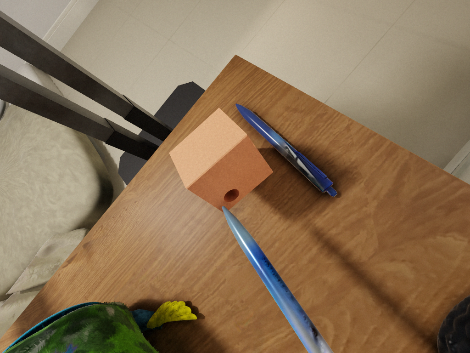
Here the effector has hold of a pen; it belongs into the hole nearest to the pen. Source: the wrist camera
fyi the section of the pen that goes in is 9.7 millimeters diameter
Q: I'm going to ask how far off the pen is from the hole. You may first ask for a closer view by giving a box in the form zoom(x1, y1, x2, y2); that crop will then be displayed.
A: zoom(180, 180, 280, 280)
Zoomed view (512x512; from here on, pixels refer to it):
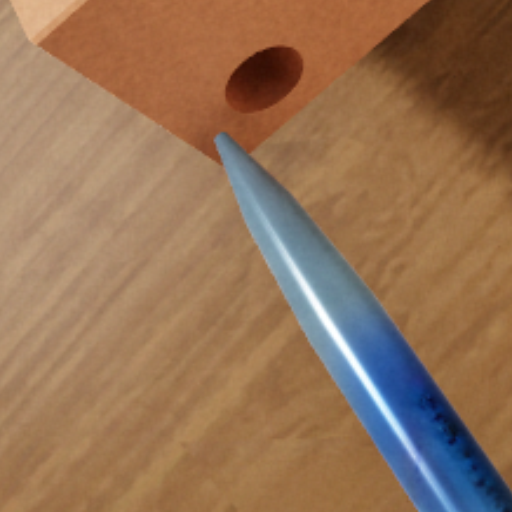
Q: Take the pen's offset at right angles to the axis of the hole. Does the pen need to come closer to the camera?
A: Yes.
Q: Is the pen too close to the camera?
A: No.
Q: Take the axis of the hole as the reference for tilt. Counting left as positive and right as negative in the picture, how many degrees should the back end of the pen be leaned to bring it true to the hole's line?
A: 2.1°
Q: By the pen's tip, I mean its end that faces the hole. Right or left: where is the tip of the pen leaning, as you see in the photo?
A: left
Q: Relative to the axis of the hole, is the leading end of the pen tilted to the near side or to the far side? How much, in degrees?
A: 8.4° to the near side
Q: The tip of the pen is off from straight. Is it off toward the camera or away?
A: toward
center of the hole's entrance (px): [264, 79]
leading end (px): [220, 136]
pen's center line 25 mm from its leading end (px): [320, 286]
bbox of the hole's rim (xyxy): [224, 45, 303, 112]
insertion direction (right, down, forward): [-0.46, -0.60, 0.66]
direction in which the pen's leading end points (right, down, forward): [-0.53, -0.66, 0.54]
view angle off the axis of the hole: 52.7°
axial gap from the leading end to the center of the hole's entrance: 3 mm
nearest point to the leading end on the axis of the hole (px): [273, 93]
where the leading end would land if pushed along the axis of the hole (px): [212, 123]
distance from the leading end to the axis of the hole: 9 mm
